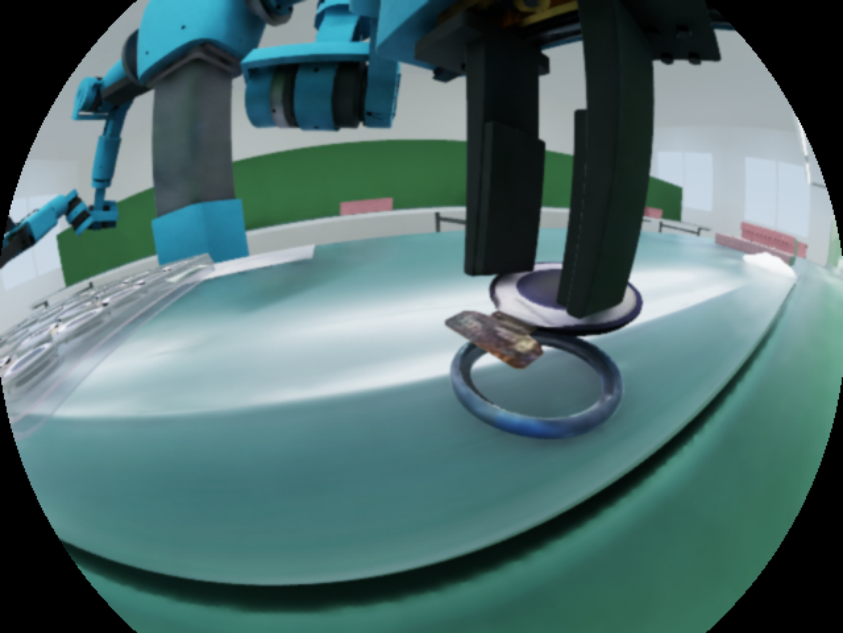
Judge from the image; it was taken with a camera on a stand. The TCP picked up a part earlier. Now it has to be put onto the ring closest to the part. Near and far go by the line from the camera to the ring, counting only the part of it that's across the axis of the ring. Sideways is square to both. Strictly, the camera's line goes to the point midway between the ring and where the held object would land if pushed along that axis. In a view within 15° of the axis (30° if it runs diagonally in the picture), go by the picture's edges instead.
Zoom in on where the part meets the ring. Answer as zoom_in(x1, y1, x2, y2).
zoom_in(430, 140, 760, 470)
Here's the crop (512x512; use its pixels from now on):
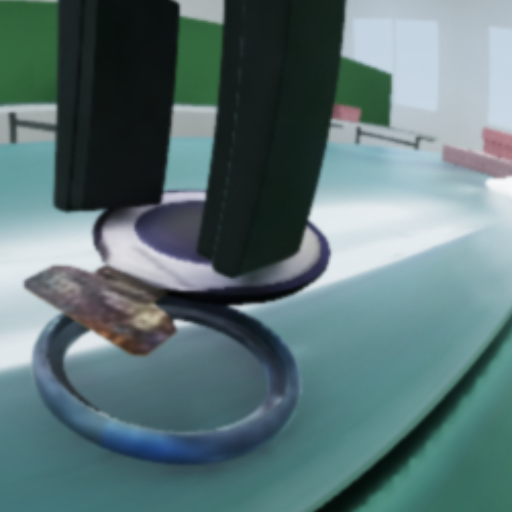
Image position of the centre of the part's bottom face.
[190, 255]
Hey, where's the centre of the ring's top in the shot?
[170, 347]
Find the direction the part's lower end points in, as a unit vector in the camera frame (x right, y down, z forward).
[0.14, 0.87, 0.47]
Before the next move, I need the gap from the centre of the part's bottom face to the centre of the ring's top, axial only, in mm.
15.8 mm
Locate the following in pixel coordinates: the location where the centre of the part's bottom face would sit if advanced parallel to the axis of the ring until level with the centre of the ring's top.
[179, 337]
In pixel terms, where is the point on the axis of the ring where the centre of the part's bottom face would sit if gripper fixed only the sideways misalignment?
[181, 262]
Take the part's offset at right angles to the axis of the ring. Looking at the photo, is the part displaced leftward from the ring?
No
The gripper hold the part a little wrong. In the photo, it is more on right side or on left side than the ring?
Right side
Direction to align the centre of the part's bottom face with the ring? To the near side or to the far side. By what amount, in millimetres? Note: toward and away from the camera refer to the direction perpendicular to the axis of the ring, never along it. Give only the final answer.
near side, 4.0 mm
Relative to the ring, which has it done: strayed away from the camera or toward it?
away
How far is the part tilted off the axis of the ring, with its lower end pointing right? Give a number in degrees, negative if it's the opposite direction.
2
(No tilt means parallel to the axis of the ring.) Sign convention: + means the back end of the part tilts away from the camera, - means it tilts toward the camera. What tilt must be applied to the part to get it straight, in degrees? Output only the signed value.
+7
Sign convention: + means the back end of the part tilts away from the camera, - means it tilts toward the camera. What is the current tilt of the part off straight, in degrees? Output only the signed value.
-7
